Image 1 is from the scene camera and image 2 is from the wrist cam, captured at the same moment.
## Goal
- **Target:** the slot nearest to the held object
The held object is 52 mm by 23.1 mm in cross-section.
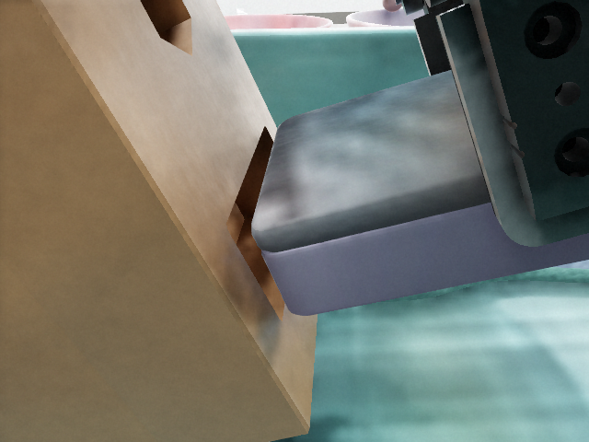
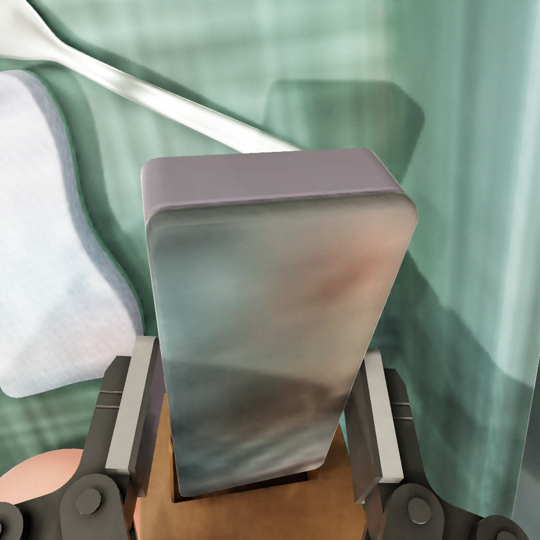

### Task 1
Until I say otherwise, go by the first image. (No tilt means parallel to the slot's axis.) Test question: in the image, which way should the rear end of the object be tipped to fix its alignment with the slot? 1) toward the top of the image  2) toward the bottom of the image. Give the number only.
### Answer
1
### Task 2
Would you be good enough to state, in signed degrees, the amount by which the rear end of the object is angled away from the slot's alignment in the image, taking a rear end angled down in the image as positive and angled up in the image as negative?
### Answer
+4.8°
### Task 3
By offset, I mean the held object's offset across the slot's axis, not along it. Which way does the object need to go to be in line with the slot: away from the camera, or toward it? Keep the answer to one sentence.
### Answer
It needs to go away from the camera.
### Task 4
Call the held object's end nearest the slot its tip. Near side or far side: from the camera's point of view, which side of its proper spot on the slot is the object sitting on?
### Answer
Near side
